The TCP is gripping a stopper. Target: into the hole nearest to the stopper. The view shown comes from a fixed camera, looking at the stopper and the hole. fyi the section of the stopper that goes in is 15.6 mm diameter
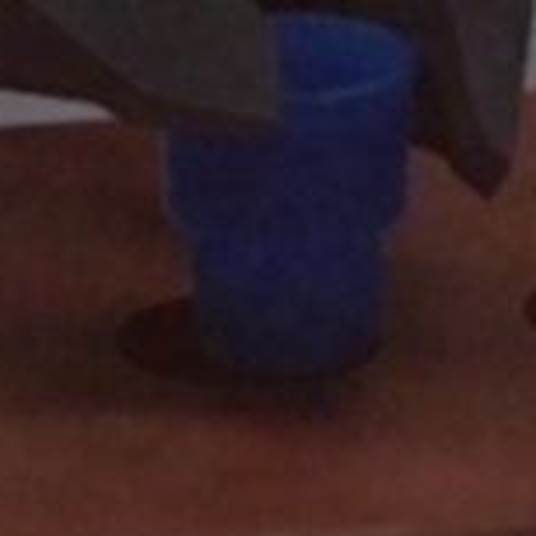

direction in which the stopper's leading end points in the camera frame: [0.02, 0.91, 0.41]
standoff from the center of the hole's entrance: 2.3 mm
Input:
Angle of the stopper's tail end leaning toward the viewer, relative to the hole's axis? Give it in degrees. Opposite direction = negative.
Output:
1
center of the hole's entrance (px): (248, 338)
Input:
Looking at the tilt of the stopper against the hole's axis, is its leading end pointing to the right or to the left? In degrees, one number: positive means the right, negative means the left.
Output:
0
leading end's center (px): (287, 348)
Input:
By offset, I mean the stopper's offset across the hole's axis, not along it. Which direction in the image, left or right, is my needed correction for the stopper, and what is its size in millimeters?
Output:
Left, 2.5 mm
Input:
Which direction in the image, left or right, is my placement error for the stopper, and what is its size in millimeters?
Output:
Right, 2.5 mm
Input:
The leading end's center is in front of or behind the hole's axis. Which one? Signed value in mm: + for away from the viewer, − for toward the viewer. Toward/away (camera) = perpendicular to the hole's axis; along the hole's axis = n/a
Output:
-8.0
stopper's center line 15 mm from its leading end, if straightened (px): (286, 124)
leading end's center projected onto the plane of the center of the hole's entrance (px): (288, 382)
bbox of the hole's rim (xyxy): [114, 290, 383, 386]
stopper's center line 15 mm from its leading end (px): (286, 125)
